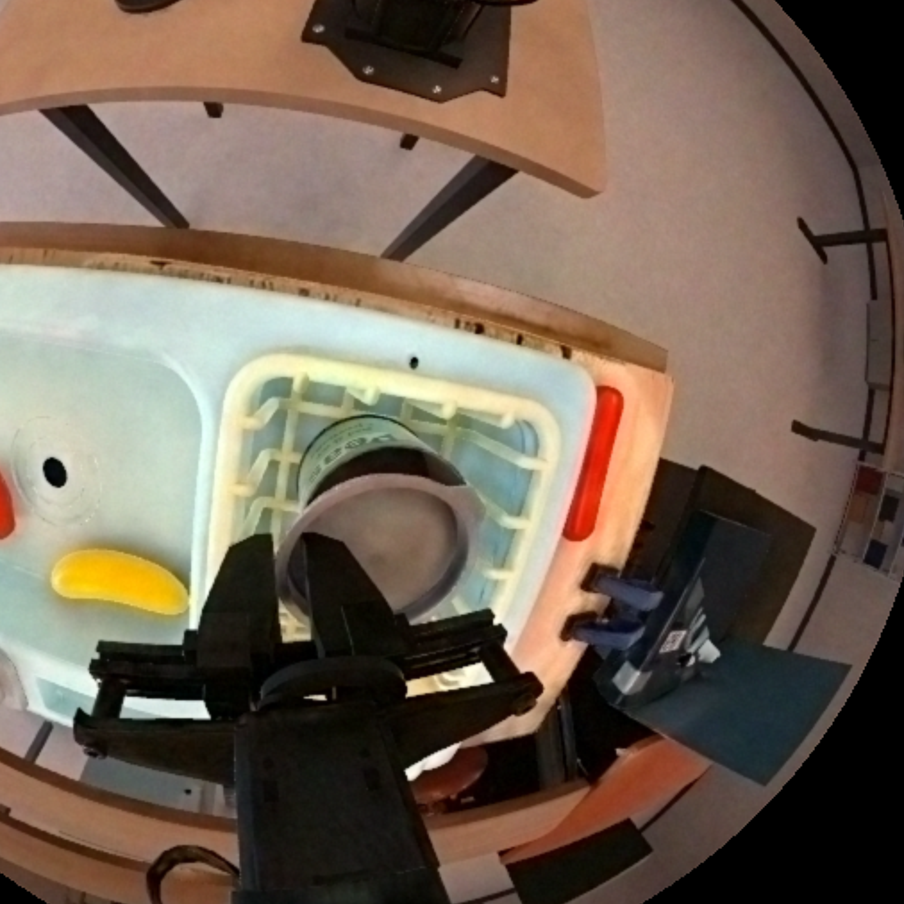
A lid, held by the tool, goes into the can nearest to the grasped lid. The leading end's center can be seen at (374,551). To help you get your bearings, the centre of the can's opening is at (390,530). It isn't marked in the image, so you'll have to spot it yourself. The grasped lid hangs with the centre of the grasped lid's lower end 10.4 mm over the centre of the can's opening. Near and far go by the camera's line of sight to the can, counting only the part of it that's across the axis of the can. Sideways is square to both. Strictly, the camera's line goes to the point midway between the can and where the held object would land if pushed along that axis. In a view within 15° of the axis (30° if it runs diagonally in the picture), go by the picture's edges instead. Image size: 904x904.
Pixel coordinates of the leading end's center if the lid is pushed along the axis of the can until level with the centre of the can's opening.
(369,538)
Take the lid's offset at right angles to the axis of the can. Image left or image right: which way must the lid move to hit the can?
Image right
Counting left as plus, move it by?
-7.9 mm
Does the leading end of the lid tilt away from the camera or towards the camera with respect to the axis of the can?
towards
